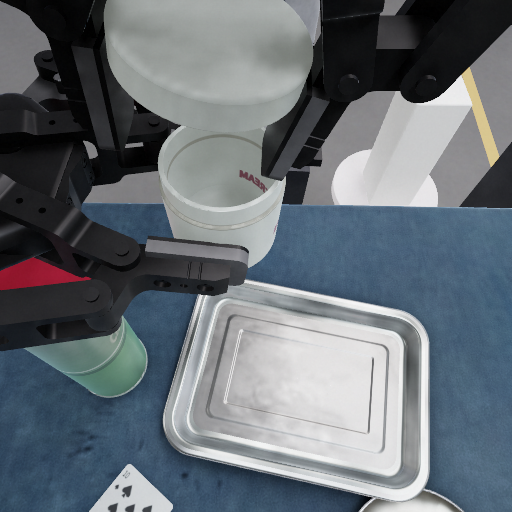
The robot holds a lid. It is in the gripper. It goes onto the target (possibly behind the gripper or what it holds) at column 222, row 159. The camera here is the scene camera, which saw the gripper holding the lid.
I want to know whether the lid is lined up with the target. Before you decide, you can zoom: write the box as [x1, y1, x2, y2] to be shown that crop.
[70, 0, 380, 310]
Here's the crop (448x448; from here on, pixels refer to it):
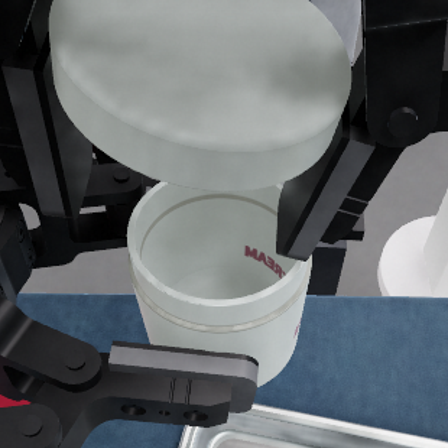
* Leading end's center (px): [201, 86]
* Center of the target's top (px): [219, 229]
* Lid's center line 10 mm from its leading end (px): [209, 37]
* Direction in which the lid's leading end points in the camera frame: [-0.22, 0.47, 0.86]
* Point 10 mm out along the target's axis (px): [218, 200]
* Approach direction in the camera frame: [-0.04, 0.48, 0.88]
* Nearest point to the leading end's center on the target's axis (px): [213, 88]
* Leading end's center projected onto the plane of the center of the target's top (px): [210, 228]
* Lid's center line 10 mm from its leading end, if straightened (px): [198, 35]

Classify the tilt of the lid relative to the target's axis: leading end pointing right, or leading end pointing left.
Left

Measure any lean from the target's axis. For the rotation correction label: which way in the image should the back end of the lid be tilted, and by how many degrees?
Left, 10°

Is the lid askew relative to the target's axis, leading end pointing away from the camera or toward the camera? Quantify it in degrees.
Away, 1°

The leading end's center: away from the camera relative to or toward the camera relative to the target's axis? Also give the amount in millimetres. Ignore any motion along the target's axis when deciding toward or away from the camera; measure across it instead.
Away, 0.6 mm

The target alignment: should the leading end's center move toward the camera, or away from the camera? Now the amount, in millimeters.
Toward, 0.6 mm
